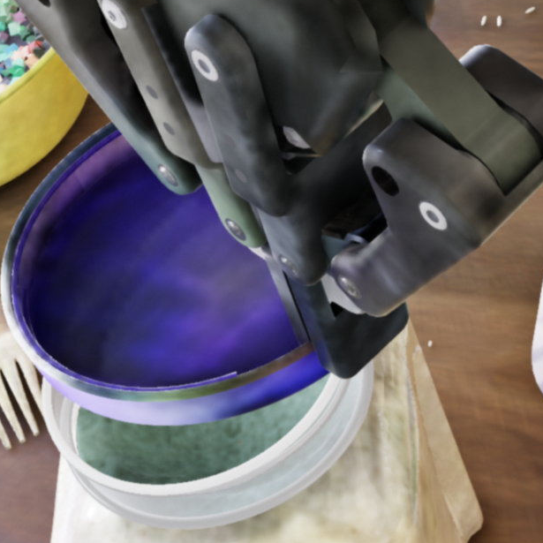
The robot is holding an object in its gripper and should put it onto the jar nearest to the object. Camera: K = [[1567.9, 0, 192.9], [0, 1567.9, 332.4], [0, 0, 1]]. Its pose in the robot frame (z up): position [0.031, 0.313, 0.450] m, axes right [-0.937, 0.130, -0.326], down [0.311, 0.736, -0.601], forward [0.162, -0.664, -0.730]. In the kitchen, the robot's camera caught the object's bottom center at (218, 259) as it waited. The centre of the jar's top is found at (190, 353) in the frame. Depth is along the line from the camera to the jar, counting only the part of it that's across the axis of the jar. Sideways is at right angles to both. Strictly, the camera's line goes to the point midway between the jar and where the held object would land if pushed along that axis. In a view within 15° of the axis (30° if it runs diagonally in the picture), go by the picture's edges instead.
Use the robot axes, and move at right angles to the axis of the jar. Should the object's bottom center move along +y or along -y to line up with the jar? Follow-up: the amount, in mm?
-y, 3.8 mm
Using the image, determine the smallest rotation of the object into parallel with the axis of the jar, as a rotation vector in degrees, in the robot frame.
[-1, 1, 0]
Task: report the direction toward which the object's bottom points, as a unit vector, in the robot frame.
[0.01, 0.02, -1.00]
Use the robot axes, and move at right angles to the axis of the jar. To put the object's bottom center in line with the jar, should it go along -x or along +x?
+x
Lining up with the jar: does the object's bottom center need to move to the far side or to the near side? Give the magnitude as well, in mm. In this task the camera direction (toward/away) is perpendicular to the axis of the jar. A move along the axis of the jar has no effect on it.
far side, 7.7 mm
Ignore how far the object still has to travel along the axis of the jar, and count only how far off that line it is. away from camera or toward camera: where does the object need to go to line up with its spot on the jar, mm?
away from camera, 7.7 mm
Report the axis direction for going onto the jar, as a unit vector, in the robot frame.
[0.00, 0.00, -1.00]
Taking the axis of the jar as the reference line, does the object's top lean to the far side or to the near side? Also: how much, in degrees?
far side, 1°
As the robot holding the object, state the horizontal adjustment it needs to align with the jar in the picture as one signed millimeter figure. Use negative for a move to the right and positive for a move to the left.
+17.1 mm
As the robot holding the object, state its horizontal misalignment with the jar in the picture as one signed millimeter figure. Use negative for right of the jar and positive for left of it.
-17.1 mm
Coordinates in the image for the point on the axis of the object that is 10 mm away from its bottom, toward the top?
(205, 231)
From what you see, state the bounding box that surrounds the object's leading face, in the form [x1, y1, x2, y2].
[24, 112, 427, 427]
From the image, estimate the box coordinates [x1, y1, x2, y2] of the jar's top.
[40, 229, 346, 491]
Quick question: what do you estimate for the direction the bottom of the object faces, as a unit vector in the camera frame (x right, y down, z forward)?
[0.32, 0.62, 0.72]
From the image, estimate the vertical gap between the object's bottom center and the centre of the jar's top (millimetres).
33.2 mm
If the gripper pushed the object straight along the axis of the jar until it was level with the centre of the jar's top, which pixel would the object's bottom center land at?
(259, 342)
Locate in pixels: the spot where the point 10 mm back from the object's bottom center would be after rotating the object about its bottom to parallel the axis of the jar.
(205, 232)
